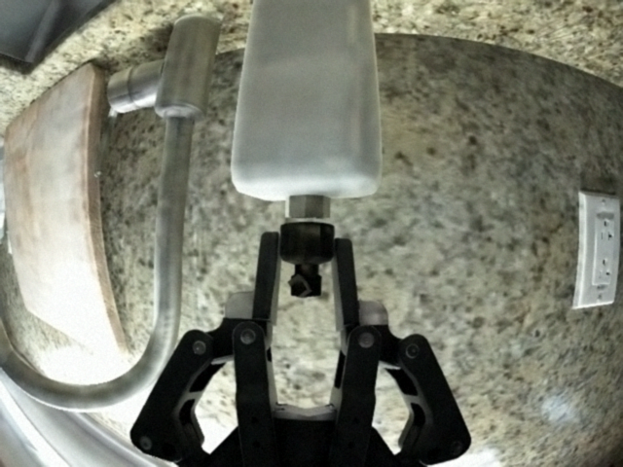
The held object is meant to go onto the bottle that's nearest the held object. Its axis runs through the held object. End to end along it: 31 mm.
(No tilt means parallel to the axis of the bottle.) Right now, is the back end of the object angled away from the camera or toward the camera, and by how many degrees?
Toward the camera, 7 degrees

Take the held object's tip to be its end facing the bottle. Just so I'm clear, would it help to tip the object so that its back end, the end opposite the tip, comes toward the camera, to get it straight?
No

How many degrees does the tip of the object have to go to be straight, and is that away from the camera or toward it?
7°, toward the camera
